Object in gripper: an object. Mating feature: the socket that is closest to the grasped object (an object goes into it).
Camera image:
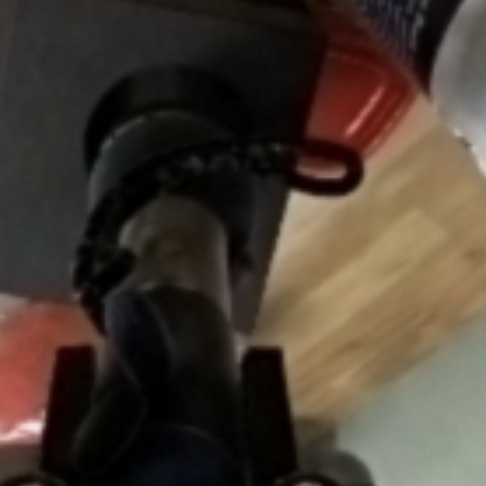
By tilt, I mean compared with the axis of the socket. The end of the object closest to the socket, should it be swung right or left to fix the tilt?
It should be swung left.

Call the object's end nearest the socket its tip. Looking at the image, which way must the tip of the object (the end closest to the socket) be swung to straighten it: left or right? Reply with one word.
left

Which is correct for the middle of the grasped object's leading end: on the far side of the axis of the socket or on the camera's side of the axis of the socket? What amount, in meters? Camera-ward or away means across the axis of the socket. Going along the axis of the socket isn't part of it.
far side, 0.003 m

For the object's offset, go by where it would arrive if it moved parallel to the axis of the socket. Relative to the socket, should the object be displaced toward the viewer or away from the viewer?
Toward the viewer

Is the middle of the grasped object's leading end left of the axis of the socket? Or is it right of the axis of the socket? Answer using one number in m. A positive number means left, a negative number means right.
0.000
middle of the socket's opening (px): (172, 149)
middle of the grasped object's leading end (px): (174, 172)
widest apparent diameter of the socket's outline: 177 px
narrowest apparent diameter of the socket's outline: 166 px
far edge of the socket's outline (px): (185, 229)
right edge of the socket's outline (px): (261, 134)
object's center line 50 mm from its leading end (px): (173, 250)
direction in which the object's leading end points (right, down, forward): [0.03, -0.29, 0.96]
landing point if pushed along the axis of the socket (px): (172, 159)
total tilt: 4°
